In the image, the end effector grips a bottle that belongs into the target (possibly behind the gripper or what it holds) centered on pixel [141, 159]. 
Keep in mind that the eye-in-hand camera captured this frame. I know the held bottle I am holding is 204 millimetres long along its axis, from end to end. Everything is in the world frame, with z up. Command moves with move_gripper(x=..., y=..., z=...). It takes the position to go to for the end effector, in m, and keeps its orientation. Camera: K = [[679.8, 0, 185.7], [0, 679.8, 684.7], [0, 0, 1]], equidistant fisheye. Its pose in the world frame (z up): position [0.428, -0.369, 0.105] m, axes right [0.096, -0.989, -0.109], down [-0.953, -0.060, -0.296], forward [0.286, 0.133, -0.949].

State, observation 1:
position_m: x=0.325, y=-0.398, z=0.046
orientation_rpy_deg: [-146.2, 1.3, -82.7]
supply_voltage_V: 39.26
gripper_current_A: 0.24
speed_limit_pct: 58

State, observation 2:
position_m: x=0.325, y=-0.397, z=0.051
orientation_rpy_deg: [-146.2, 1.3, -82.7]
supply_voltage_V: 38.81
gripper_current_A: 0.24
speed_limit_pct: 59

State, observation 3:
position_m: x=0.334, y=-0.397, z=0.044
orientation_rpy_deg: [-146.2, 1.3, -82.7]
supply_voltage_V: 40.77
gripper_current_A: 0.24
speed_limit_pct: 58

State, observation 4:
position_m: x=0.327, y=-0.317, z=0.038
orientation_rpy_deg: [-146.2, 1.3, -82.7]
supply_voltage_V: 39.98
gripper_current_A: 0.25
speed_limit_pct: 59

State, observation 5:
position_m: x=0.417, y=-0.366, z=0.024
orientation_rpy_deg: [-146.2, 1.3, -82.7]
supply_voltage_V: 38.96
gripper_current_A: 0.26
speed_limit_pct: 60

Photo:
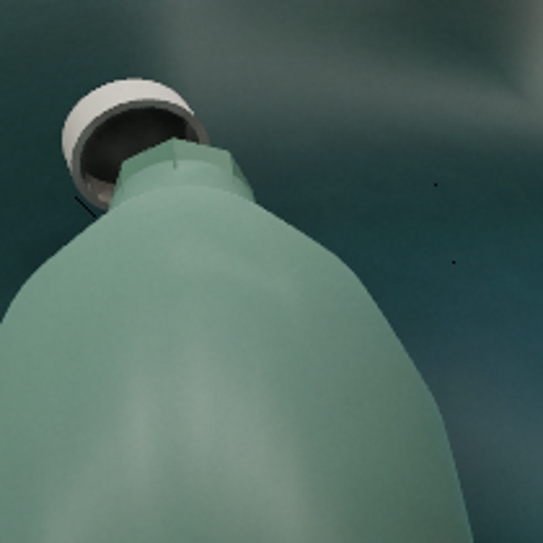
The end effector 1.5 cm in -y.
move_gripper(x=0.417, y=-0.381, z=0.024)
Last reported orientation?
[-146.2, 1.3, -82.7]
